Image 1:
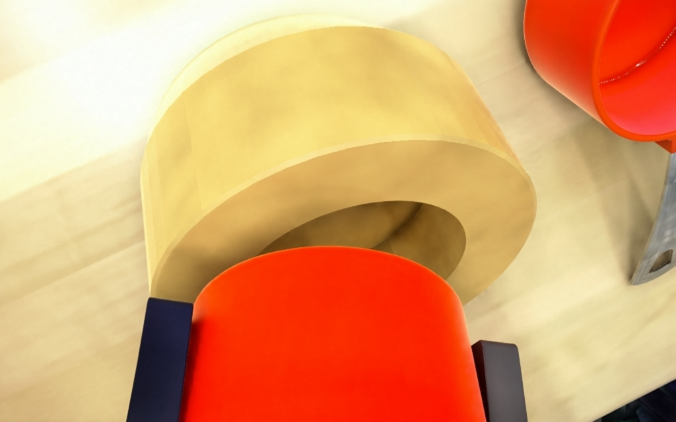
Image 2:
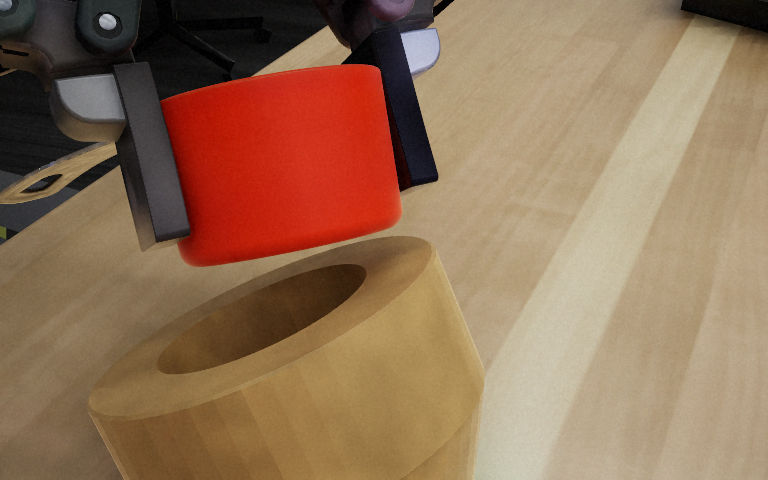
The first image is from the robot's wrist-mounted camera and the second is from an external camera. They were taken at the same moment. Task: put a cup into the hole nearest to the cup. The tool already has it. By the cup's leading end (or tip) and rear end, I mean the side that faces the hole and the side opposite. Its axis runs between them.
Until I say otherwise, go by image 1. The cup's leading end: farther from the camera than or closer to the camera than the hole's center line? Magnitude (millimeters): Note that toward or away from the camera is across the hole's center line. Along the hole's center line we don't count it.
Closer, 12 mm
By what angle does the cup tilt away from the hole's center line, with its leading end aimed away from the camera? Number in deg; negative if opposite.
3
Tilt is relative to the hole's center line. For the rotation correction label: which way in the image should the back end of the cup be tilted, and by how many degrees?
Right, 14°
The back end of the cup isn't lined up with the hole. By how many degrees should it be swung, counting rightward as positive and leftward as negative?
+14°
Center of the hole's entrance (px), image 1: (353, 277)
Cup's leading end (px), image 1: (327, 313)
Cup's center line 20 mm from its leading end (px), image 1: (327, 417)
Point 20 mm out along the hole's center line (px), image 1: (380, 360)
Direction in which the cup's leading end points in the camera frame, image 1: [-0.01, -0.79, 0.62]
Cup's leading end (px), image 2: (295, 245)
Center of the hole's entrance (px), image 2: (262, 315)
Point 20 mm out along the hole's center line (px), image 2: (226, 237)
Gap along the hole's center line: 13 mm
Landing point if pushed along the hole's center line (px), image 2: (317, 294)
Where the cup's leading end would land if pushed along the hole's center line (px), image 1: (312, 260)
